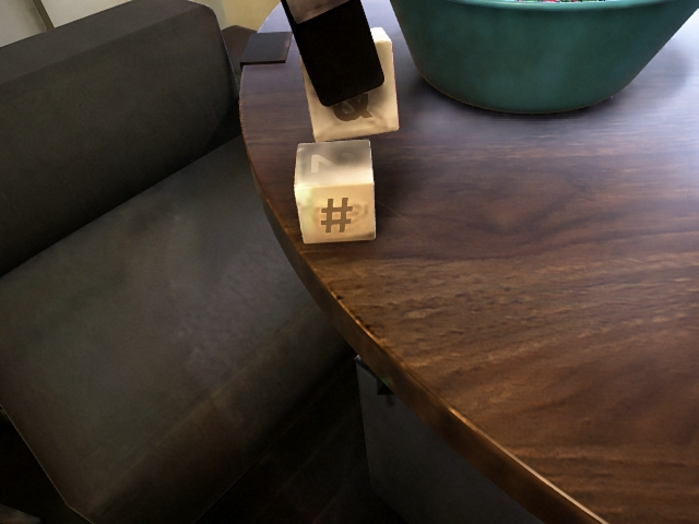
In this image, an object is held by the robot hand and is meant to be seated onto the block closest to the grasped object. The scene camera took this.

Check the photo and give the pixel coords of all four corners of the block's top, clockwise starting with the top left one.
(296, 142), (369, 137), (374, 182), (292, 187)
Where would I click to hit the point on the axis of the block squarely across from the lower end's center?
(330, 131)
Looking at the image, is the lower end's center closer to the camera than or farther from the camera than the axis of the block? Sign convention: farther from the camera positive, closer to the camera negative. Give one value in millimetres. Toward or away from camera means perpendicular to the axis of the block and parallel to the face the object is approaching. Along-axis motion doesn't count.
3
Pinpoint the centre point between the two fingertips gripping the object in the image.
(350, 82)
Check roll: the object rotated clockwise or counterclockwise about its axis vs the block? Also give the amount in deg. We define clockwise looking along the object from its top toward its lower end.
2.8° counterclockwise
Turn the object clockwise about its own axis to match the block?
yes
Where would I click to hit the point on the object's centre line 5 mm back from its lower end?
(352, 111)
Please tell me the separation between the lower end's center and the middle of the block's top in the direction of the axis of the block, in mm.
13
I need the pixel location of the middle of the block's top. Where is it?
(333, 161)
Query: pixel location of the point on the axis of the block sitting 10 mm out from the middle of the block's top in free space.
(331, 138)
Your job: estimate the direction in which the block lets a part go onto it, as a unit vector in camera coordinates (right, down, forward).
[0.06, 0.69, 0.72]
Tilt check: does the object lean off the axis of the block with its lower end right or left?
right
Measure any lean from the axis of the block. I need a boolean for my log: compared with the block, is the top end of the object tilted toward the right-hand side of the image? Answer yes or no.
no
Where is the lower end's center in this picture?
(354, 124)
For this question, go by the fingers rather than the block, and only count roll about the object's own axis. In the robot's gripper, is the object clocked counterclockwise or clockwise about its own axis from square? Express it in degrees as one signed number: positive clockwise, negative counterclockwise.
1.2
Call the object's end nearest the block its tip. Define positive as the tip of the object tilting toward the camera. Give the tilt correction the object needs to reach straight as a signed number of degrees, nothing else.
-13.1
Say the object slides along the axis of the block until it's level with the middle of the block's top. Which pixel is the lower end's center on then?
(356, 154)
